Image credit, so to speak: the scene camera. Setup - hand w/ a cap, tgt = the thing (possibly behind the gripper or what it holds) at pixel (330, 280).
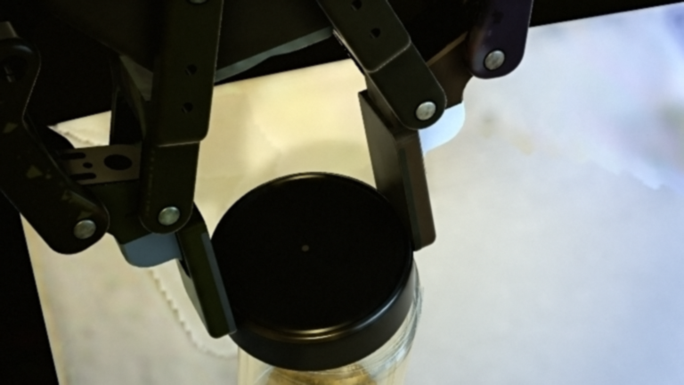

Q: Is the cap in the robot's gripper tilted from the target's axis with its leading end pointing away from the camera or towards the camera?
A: Towards

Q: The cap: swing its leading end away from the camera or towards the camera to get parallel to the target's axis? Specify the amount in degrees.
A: Away, 7 degrees
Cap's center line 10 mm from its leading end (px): [310, 262]
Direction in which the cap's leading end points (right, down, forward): [0.07, 0.59, 0.81]
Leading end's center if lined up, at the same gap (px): [331, 271]

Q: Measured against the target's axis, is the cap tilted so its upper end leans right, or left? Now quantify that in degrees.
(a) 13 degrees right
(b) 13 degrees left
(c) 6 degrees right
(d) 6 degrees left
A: d

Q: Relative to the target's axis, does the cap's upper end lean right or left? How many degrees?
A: Left, 6 degrees
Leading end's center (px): [314, 284]

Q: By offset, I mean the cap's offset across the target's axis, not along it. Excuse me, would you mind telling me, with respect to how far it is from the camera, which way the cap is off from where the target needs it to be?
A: Too near the camera

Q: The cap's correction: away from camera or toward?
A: Away from the camera.
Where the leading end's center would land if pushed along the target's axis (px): [313, 292]
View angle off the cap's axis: 33 degrees
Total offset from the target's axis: 6 mm
